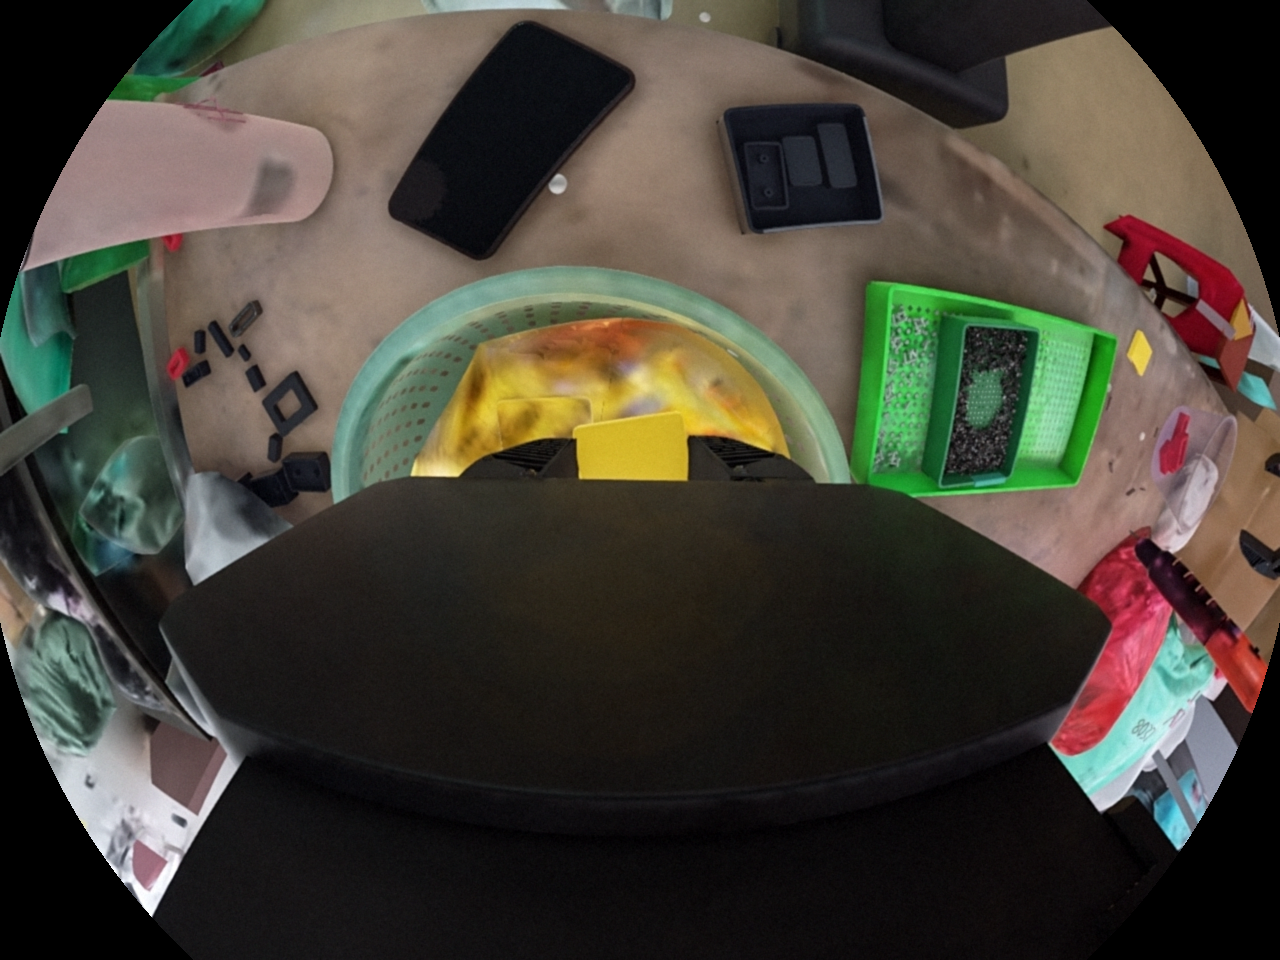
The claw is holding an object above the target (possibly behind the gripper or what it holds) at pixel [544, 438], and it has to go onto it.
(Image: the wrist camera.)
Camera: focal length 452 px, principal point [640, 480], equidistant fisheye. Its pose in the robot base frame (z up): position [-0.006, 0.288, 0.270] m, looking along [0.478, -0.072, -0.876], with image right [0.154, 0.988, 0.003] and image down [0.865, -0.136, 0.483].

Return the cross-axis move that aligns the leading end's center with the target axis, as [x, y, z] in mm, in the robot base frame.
[-6.4, -36.7, 0.0]
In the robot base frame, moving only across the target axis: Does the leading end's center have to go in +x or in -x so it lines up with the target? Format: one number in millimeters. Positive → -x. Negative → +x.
6.4
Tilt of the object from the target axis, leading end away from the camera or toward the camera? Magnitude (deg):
Away, 14°
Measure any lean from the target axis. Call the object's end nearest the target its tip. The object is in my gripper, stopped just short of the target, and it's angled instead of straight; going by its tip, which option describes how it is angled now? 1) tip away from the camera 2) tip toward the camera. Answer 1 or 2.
1
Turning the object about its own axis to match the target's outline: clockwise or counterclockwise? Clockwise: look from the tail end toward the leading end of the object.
Clockwise
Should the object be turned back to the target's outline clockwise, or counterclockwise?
clockwise
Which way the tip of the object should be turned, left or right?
It should be turned to the left.
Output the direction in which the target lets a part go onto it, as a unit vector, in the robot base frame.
[0.00, 0.00, -1.00]
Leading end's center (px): [633, 459]
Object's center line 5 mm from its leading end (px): [633, 462]
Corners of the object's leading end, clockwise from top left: [574, 426], [681, 410], [691, 493], [588, 507]
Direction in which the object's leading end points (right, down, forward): [0.00, -0.25, 0.97]
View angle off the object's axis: 12°
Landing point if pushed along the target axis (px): [634, 439]
